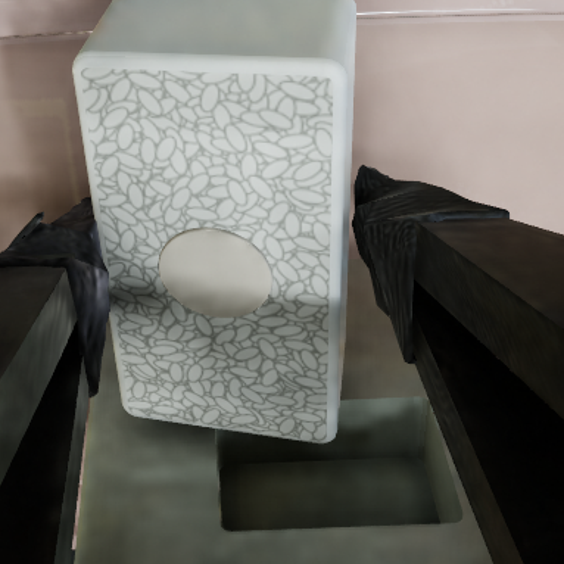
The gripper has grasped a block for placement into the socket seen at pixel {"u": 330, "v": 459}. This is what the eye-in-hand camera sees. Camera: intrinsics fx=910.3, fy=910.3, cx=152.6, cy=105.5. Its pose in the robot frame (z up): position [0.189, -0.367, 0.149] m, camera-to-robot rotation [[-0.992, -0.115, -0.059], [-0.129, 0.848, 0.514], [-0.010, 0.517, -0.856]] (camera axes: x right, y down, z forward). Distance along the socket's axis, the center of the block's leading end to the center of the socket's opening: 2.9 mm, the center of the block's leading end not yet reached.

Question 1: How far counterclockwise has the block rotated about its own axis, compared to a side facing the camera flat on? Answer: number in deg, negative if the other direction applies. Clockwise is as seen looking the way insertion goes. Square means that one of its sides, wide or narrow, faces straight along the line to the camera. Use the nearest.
-12
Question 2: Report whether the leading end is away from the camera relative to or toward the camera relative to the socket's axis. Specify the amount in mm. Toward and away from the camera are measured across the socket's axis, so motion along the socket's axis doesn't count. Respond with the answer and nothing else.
away, 13.7 mm
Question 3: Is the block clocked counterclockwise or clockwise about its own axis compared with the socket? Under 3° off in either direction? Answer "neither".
clockwise
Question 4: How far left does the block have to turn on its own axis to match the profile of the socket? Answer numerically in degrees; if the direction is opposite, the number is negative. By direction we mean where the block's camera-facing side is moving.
-13
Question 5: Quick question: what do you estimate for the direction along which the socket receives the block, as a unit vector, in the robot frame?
[-0.22, 0.98, 0.00]
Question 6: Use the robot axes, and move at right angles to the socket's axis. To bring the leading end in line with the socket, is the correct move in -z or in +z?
+z
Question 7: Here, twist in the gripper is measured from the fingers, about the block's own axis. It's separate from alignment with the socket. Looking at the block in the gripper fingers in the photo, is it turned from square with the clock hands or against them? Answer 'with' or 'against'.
with
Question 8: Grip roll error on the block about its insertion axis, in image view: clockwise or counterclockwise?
clockwise
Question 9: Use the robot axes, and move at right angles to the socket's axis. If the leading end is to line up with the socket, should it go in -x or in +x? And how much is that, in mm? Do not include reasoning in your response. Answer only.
-x, 13.5 mm
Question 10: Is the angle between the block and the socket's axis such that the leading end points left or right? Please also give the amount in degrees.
0°
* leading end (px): (238, 381)
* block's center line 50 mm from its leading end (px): (222, 146)
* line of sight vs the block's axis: 42°
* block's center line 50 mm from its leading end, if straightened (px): (224, 146)
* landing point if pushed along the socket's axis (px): (238, 392)
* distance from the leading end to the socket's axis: 20.4 mm
